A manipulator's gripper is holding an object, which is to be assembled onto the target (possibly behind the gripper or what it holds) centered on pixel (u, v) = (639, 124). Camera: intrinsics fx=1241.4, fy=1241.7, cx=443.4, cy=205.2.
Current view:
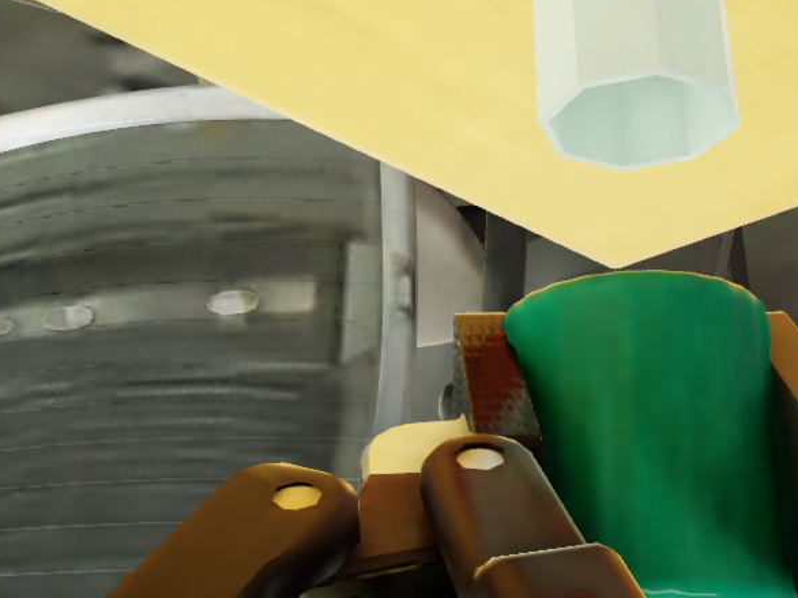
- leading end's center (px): [631, 315]
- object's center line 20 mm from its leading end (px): [641, 466]
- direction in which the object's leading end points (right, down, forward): [0.00, -0.90, 0.43]
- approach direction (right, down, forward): [-0.01, -0.90, 0.44]
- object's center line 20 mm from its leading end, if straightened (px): [643, 466]
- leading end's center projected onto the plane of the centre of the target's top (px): [615, 118]

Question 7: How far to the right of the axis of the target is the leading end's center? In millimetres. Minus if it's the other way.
-3.3

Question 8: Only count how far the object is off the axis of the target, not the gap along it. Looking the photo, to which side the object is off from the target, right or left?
Left

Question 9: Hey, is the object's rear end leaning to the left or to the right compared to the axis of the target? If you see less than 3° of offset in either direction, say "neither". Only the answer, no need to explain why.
neither

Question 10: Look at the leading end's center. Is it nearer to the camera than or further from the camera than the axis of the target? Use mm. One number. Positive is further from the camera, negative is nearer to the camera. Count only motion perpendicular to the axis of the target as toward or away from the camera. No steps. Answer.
-2.4

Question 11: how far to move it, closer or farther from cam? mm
farther, 2.4 mm
